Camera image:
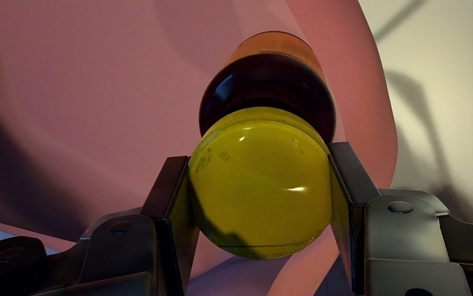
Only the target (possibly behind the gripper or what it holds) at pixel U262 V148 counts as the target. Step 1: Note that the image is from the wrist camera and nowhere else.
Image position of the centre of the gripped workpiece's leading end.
[261, 174]
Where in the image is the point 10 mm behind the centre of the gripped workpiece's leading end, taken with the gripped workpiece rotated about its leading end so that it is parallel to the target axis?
[259, 189]
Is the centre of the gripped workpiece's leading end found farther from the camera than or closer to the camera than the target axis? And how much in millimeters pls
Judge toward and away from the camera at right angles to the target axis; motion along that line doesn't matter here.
5.1 mm farther
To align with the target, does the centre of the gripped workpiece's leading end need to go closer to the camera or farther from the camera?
Closer
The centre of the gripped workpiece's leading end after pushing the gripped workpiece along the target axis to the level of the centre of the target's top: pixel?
[262, 164]
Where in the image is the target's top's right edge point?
[315, 156]
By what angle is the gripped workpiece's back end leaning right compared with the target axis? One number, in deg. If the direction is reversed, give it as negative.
3
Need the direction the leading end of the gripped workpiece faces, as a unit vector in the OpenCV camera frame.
[0.06, -0.33, 0.94]
